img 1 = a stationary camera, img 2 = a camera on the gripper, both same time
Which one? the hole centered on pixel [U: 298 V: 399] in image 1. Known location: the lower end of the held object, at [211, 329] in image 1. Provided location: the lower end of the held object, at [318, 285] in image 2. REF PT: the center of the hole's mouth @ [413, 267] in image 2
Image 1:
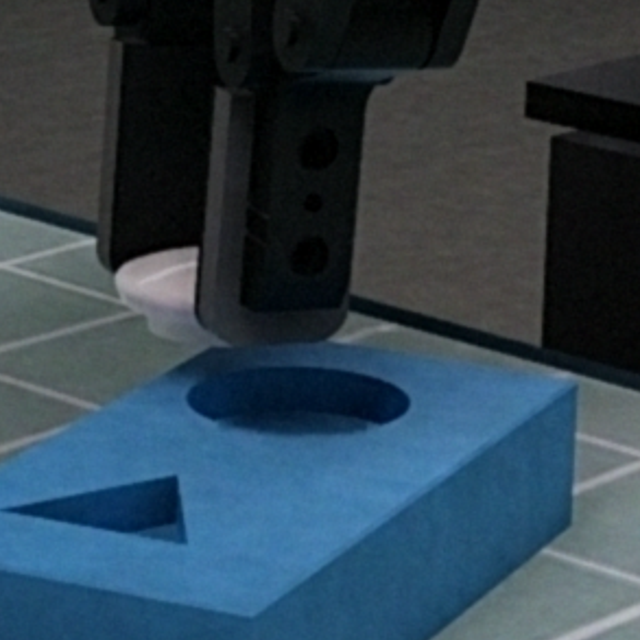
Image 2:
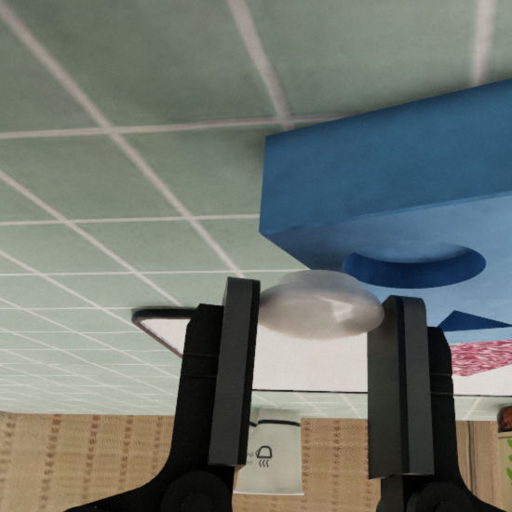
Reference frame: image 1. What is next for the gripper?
Swing the held object's rear end 2 degrees left, pivoting on its leading end. Shift the held object 13.2 mm right and 17.2 mm to the near side. Then guide it straight in.
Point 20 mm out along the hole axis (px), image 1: [302, 268]
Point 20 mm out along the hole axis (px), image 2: [414, 352]
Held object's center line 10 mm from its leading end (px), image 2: [317, 327]
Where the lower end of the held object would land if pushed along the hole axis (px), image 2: [319, 263]
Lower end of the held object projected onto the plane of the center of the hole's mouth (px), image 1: [210, 363]
